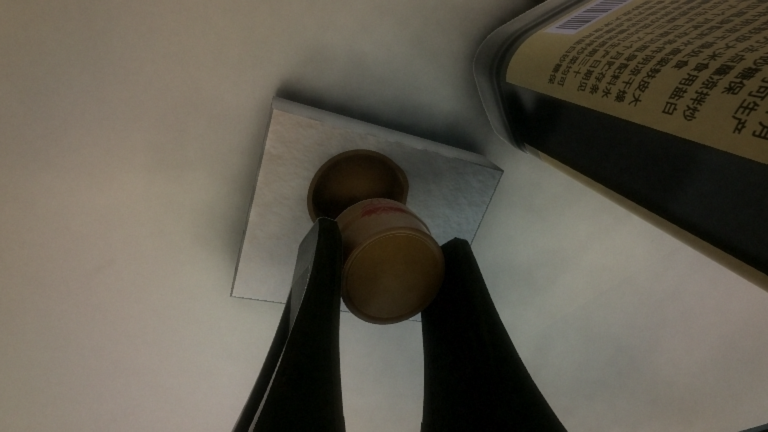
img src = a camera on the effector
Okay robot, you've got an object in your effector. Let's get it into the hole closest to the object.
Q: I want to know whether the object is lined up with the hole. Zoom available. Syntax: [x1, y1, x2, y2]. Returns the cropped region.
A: [220, 130, 420, 330]
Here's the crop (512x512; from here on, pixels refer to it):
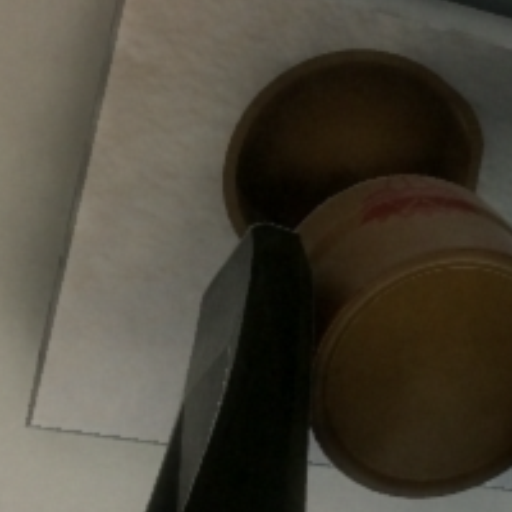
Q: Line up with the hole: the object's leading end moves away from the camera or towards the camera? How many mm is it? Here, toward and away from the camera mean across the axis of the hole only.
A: Towards, 5.3 mm
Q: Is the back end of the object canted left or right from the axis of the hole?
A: Right
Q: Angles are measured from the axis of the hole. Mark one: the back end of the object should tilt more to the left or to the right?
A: left
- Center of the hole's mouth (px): (356, 174)
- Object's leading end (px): (393, 293)
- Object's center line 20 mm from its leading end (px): (441, 369)
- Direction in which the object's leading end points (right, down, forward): [-0.29, -0.37, 0.88]
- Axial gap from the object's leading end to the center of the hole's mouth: 26.7 mm
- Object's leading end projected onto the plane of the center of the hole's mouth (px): (360, 207)
